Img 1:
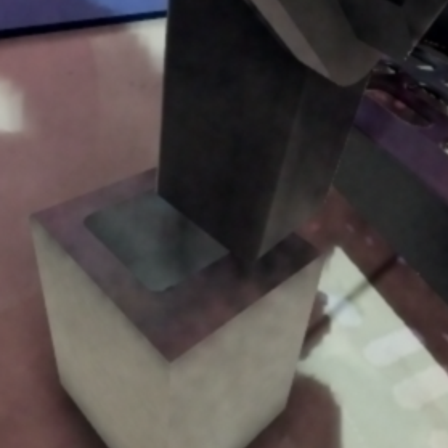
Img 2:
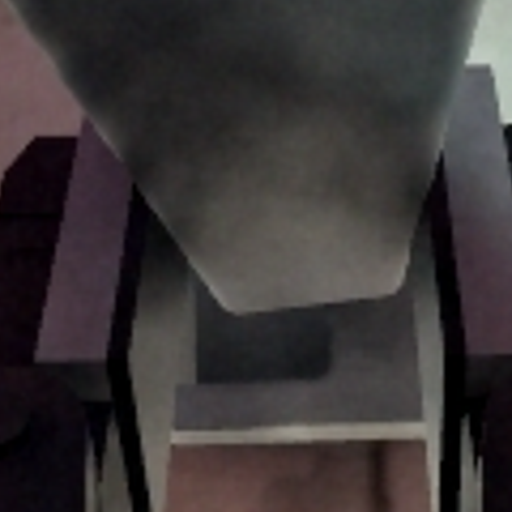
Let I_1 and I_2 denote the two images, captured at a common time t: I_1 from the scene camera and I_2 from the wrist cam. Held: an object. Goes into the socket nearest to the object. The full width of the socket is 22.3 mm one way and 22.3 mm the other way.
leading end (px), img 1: (243, 197)
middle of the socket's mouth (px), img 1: (171, 226)
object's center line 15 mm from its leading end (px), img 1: (259, 121)
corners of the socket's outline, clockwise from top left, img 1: (77, 219), (183, 175), (260, 234), (155, 296)
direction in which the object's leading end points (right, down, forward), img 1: [-0.22, 0.76, 0.61]
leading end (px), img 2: (301, 214)
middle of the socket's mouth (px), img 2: (237, 291)
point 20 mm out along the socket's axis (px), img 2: (207, 268)
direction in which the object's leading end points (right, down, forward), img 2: [0.06, 0.14, 0.99]
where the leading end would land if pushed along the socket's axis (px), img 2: (310, 226)
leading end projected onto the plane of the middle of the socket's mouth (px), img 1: (238, 237)
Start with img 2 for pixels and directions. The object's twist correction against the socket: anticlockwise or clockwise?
The twist correction is clockwise.
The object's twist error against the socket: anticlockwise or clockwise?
The twist error is anticlockwise.
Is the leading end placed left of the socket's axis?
no
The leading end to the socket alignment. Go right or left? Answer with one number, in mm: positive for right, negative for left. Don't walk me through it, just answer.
-9.0
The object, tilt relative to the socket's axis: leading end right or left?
left
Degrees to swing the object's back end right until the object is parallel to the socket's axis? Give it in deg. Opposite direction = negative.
-5
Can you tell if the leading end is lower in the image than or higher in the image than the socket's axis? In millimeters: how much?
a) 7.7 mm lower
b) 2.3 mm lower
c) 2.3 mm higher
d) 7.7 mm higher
d
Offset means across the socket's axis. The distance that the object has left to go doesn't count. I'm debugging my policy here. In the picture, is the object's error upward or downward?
Upward
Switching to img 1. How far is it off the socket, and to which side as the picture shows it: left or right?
11.7 mm to the right
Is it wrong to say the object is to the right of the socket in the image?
No
